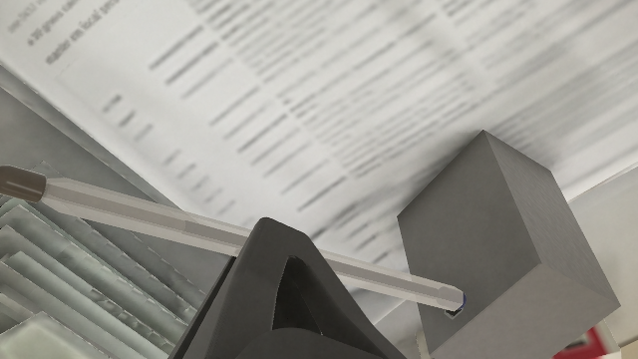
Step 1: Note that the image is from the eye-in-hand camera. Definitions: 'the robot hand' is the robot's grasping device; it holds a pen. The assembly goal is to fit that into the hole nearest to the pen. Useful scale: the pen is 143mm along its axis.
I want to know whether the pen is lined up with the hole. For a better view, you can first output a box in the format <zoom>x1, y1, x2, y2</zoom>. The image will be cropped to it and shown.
<zoom>360, 189, 530, 359</zoom>
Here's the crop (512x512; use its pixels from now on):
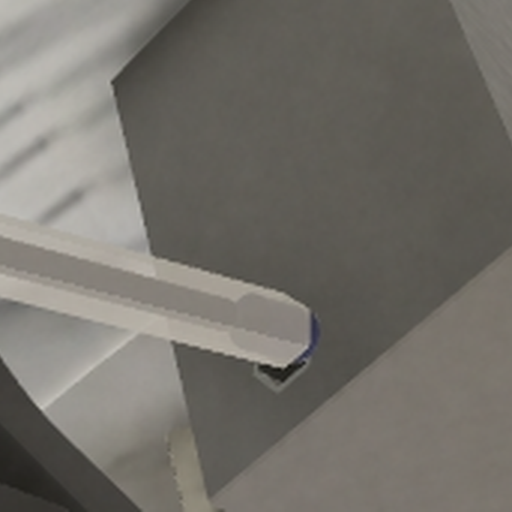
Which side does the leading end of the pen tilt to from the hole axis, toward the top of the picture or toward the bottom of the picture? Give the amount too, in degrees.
up, 7.2°
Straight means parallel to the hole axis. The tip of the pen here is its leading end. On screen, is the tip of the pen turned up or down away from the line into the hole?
up
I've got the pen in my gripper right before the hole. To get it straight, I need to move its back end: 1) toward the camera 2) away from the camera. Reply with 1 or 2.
2
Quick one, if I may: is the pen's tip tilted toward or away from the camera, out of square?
Away
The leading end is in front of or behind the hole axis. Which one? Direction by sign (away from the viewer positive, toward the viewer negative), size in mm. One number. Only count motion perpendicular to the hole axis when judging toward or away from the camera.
-13.2
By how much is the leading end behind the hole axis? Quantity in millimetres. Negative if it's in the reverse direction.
-13.2
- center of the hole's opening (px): [284, 347]
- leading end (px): [299, 334]
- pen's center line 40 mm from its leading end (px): [15, 259]
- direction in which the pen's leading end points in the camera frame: [0.78, 0.27, 0.57]
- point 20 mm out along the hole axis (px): [147, 284]
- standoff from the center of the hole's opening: 9.2 mm
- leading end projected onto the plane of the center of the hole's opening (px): [362, 364]
